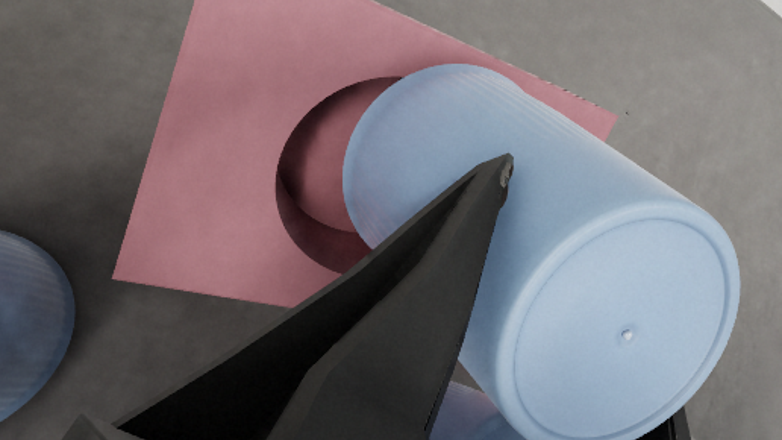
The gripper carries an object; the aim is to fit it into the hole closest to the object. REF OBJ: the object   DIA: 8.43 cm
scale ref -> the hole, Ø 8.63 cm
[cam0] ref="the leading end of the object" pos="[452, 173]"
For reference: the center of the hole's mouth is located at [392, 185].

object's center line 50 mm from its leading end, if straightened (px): [503, 238]

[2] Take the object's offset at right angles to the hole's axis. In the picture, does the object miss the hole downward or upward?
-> It misses upward in the picture.
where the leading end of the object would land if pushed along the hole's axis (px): [447, 167]
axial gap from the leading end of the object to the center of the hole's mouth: 6.5 mm
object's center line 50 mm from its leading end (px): [505, 223]

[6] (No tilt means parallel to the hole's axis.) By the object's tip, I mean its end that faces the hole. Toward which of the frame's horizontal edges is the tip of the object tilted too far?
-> Toward the bottom edge

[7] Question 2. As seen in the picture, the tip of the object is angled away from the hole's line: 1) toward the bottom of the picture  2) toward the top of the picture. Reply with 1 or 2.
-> 1
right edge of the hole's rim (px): [494, 171]
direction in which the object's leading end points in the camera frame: [-0.33, -0.29, 0.90]

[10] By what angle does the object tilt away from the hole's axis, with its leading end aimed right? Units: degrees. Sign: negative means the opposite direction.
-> -1

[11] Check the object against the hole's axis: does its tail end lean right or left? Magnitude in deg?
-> right, 1°

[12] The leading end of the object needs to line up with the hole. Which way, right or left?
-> left

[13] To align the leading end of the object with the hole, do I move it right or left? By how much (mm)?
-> left, 22.6 mm
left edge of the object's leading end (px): [342, 189]
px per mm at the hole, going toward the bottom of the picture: 2.3
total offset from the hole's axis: 23.1 mm
